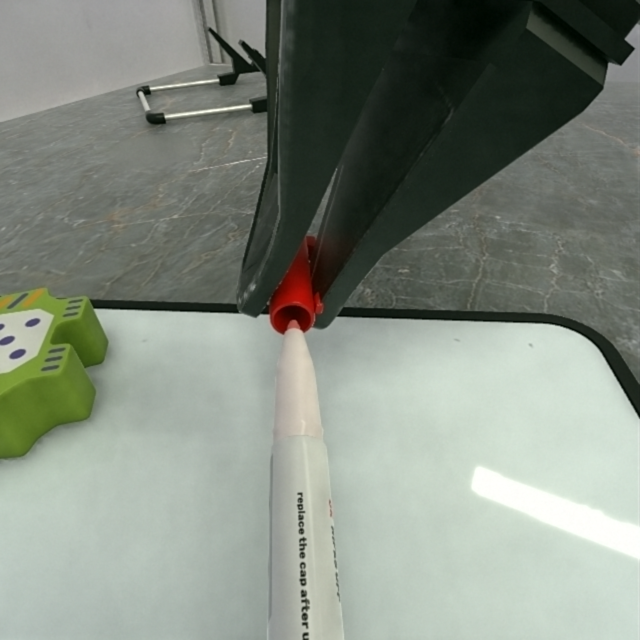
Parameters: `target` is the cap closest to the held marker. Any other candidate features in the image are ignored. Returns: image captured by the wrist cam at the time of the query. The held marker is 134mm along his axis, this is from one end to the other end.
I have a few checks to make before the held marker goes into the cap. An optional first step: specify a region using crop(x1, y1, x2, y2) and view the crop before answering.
crop(220, 270, 390, 440)
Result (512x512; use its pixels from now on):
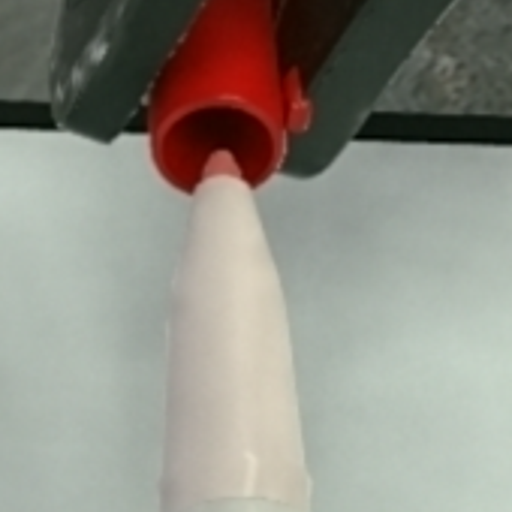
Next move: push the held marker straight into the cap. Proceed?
Not yet. Swing the held marker's rear end 4.0 degrees toward the viewer, pivoting on its leading end. Then guide it straight in.
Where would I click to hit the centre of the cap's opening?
(217, 150)
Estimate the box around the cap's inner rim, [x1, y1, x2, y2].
[160, 105, 274, 192]
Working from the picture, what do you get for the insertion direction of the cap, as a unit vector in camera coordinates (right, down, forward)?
[-0.09, -0.64, 0.76]
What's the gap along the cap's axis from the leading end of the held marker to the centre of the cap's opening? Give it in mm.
0.4 mm
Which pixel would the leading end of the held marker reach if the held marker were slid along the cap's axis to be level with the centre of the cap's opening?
(221, 152)
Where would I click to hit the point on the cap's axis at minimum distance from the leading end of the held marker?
(218, 153)
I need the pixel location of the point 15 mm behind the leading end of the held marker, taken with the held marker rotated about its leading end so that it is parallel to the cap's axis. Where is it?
(230, 296)
